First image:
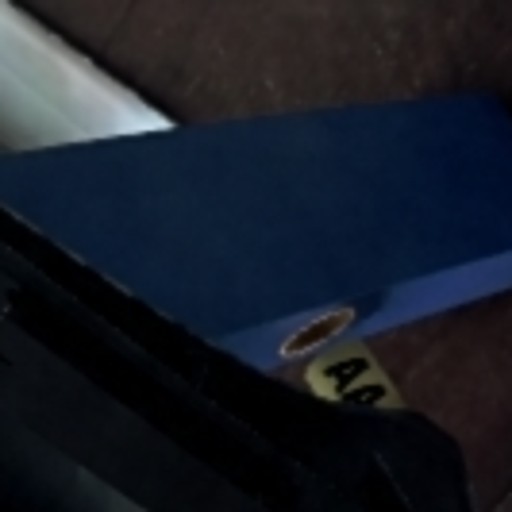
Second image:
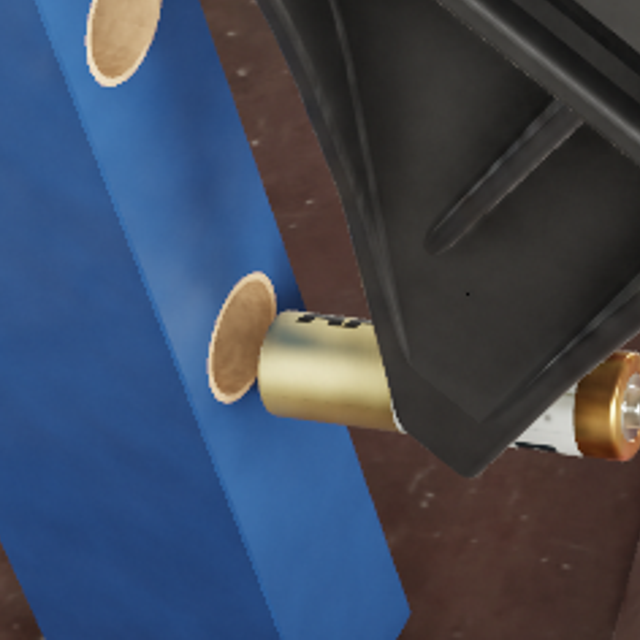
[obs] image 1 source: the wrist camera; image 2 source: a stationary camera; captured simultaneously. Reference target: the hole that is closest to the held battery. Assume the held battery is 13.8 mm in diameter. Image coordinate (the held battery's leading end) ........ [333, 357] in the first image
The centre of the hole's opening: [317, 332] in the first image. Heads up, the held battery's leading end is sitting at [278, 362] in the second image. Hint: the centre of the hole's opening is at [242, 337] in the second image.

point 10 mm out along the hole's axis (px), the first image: [341, 374]
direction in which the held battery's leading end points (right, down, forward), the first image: [-0.52, -0.78, 0.33]
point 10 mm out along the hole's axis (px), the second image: [309, 357]
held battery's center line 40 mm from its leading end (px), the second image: [567, 399]
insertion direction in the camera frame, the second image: [-0.85, -0.24, 0.47]
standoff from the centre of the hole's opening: 5.8 mm
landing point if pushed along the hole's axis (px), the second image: [240, 351]
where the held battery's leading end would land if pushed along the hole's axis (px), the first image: [319, 334]
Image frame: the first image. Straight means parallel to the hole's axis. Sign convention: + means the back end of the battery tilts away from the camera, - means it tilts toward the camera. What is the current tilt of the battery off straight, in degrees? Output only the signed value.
-8
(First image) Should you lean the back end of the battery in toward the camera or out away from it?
away
